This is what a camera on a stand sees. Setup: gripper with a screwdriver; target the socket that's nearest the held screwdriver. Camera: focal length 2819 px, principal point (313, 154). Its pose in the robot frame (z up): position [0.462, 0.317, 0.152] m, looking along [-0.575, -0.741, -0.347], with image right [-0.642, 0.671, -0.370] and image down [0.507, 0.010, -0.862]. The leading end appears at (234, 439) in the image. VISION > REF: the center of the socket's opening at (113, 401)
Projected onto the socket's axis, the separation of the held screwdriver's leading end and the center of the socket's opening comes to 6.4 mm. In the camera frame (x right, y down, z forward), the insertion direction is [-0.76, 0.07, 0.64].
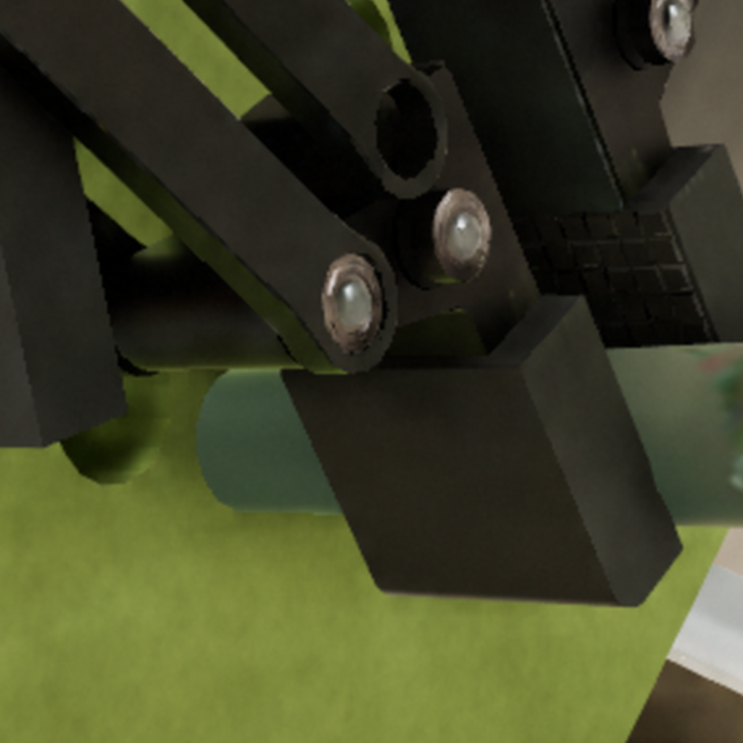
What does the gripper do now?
Move the screwdriver 2.7 mm up in the image and 5.3 mm towards the camera. Then guide it straight in.

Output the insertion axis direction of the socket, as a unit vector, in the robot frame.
[0.16, -0.99, 0.00]

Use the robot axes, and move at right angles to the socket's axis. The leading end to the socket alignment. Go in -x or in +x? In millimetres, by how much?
+x, 2.9 mm

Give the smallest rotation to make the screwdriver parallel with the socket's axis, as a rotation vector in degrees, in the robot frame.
[0, 0, 0]

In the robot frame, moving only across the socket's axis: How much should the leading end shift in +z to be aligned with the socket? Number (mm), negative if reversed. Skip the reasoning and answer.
5.2
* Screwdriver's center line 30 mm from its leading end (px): (595, 437)
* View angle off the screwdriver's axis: 48°
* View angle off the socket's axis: 46°
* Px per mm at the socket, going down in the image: 14.6
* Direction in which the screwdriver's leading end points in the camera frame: [-0.76, 0.07, 0.64]
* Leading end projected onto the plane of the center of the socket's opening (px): (166, 439)
